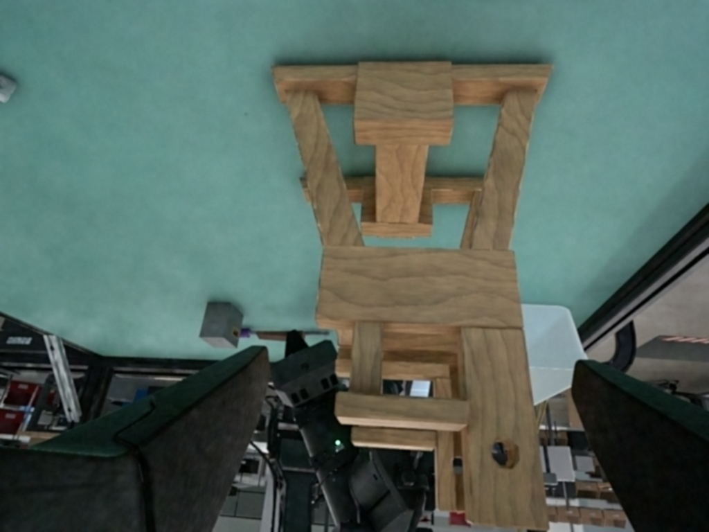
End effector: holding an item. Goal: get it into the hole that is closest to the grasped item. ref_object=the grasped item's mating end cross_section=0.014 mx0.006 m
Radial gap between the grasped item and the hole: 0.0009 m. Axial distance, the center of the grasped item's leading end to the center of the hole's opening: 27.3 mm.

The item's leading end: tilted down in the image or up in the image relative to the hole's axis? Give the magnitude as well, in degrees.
0 degrees
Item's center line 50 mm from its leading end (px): (300, 336)
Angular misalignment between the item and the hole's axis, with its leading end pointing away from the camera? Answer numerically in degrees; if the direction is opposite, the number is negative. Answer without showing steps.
-1
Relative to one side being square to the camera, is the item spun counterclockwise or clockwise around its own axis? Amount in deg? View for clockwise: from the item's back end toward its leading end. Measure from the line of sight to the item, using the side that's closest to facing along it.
Unclear from this view: probably between 58 degrees clockwise and 21 degrees clockwise. A closer look or another angle would help.
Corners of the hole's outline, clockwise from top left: (233, 327), (238, 331), (237, 338), (232, 334)
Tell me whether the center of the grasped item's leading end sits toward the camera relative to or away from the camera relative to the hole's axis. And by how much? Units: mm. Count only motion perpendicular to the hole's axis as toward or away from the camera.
Hard to tell from this view: probably between 12.0 mm toward and 0.0 mm. A closer look or another angle would help.
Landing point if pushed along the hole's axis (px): (234, 334)
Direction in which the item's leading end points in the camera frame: [-0.99, -0.01, 0.12]
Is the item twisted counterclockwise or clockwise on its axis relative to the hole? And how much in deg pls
Hard to tell from this view: somewhere between 20 degrees clockwise and 18 degrees counterclockwise. I'd look again from closer, or from another side.
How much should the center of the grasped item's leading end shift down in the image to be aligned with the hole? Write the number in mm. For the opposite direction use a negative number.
-2.1
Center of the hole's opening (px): (235, 332)
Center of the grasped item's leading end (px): (257, 335)
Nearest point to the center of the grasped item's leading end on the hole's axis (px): (258, 333)
